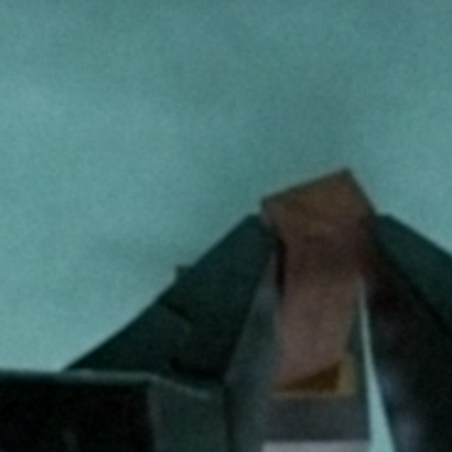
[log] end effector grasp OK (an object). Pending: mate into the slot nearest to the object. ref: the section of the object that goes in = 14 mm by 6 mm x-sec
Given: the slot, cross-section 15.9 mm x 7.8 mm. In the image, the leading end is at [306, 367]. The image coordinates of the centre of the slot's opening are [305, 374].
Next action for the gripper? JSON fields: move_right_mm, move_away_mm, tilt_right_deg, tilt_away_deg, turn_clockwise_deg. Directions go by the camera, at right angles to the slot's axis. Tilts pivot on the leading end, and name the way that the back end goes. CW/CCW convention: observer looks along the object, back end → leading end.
{"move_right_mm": 0.0, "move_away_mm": 0.4, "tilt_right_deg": 0, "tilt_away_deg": 0, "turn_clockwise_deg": 24}

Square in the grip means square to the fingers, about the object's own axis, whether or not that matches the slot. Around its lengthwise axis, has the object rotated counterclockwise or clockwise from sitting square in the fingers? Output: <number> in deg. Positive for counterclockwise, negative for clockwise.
+24.1
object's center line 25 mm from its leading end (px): [311, 306]
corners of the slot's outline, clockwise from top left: [266, 357], [344, 357], [346, 391], [266, 392]
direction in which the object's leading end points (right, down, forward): [-0.02, 0.67, 0.74]
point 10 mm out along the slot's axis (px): [307, 353]
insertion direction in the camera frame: [-0.02, 0.67, 0.74]
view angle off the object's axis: 24.5 deg
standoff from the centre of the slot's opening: 4.3 mm
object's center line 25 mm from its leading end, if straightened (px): [311, 307]
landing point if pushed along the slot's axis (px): [305, 376]
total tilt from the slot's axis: 0.1 deg
